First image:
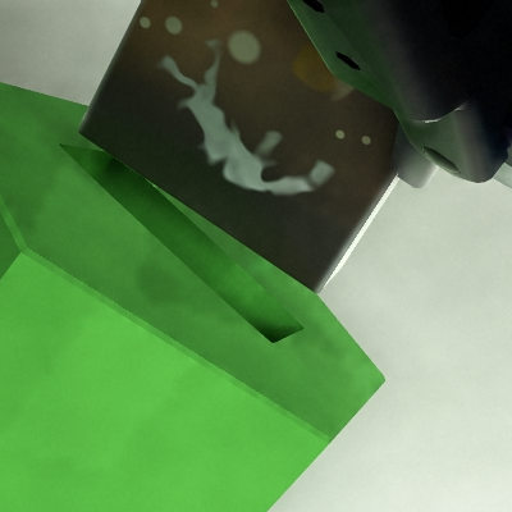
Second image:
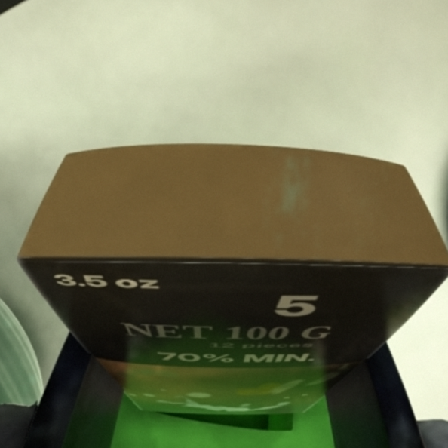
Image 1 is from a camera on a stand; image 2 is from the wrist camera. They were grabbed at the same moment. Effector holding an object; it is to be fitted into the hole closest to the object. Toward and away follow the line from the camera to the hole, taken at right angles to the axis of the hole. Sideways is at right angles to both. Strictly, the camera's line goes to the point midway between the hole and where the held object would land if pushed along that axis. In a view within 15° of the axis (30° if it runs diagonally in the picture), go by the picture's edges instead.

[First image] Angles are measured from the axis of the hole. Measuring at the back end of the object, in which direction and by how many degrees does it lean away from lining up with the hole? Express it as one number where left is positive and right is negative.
+8°

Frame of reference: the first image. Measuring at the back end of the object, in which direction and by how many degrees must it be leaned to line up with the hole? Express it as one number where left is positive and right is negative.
-8°

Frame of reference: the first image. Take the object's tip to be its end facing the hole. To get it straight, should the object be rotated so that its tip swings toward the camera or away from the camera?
Toward the camera

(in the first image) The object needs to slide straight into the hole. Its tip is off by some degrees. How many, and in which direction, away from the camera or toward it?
4 degrees, away from the camera.

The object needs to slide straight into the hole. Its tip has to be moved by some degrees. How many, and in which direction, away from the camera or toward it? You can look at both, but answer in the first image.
4 degrees, toward the camera.
